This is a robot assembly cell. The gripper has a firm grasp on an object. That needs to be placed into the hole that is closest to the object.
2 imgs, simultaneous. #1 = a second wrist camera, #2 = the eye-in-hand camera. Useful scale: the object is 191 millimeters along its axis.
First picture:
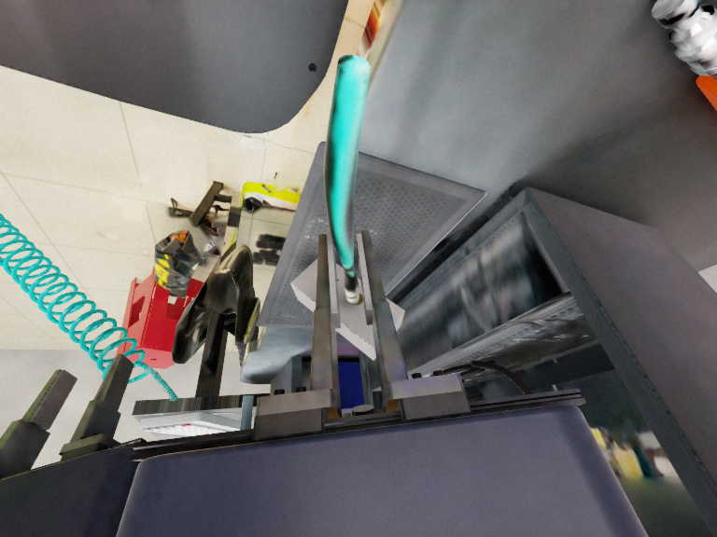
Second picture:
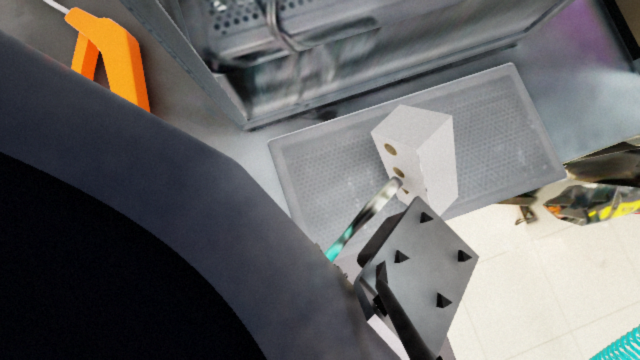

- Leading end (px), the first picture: [352, 299]
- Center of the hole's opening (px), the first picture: [356, 298]
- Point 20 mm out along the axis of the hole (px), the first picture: [356, 288]
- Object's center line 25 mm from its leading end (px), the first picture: [352, 289]
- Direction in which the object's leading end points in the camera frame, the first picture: [-0.01, 0.42, 0.91]
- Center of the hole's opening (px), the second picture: [398, 172]
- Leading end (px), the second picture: [397, 180]
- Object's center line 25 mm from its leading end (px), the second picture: [378, 200]
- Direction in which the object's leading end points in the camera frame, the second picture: [0.72, -0.64, 0.24]
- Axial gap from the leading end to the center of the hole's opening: 7.5 mm
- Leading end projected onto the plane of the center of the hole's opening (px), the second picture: [403, 174]
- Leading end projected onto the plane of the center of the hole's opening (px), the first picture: [353, 303]

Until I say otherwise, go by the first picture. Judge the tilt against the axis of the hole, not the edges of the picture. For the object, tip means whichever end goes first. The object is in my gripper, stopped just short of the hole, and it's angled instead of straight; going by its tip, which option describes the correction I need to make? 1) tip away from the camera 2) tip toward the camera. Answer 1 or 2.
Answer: 2

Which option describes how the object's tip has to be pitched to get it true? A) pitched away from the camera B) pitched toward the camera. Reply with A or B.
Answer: B

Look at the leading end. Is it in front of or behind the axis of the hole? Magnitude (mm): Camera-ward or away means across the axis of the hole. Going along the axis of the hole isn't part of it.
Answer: 4.1 mm in front

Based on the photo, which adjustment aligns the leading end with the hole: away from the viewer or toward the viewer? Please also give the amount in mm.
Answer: 4.1 mm away

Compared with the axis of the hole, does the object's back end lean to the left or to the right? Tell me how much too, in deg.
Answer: 1.3° right
